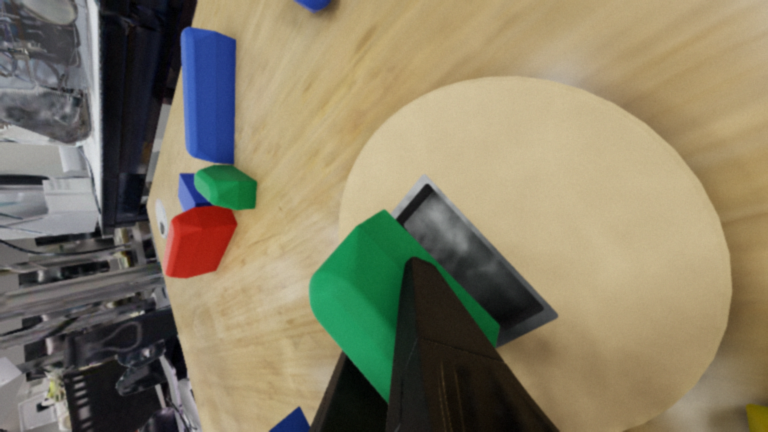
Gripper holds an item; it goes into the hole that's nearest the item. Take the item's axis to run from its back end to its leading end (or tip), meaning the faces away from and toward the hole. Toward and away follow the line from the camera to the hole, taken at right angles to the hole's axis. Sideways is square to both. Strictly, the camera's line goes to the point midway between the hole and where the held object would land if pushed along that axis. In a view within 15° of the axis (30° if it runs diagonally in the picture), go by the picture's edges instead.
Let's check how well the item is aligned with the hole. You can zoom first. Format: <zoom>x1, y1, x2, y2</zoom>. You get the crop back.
<zoom>350, 112, 670, 432</zoom>
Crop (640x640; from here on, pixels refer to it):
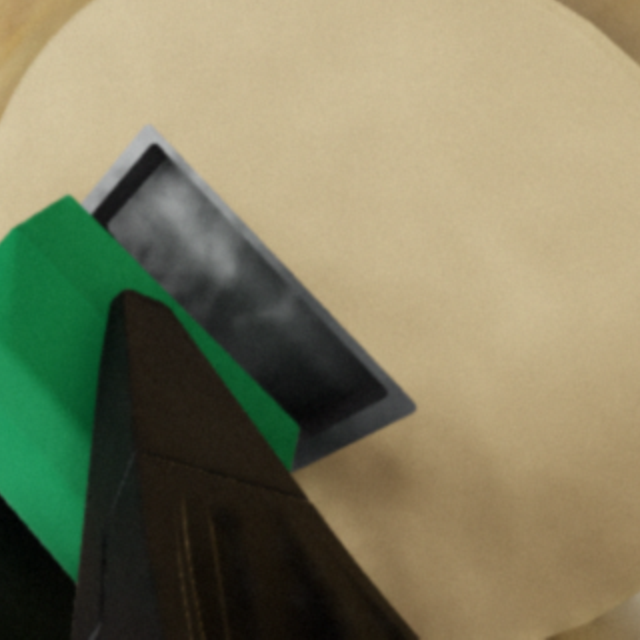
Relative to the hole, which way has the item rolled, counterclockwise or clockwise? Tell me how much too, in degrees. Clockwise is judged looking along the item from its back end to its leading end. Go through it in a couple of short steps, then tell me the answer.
Across its leading end, its midline runs from (33, 235) to (243, 454)
Matched to the hole, that would run from (31, 238) to (246, 453)
So it's rolled about 2° clockwise
=> Clockwise, 2 deg
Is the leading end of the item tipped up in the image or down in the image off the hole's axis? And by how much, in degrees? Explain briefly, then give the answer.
Leading end at (133, 340)
30 mm back along its center line: (60, 439)
If it were straight, that would be at (44, 399)
The difference has a component of 42.4 px down in the image
At about 6.21 px/mm, that's 42.4 / 6.21 = 6.8 mm
Its back end leans asin(6.8 / 30) = 13° that way, so its leading end points up in the image
=> Up, 13 deg
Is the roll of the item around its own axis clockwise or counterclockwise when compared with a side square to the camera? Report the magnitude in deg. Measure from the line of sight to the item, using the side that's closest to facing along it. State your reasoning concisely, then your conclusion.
Across its leading end, its midline runs from (33, 235) to (243, 454)
Square to the camera, that would run from (23, 252) to (262, 443)
So it's rolled about 11° clockwise
=> Clockwise, 11 deg
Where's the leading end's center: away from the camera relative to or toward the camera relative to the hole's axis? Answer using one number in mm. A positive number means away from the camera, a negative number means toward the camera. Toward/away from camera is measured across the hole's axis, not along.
+14.1
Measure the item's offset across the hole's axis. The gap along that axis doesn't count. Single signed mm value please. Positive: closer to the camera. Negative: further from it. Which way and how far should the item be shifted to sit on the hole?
14.1
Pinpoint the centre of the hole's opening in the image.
(203, 299)
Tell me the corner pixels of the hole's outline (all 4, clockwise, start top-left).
(154, 140), (391, 394), (254, 467), (73, 235)
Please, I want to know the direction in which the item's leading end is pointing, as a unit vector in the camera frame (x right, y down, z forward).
[0.52, -0.35, 0.78]
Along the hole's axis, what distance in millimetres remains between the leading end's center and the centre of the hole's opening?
10.6 mm
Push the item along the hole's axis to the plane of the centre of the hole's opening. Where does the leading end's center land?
(156, 325)
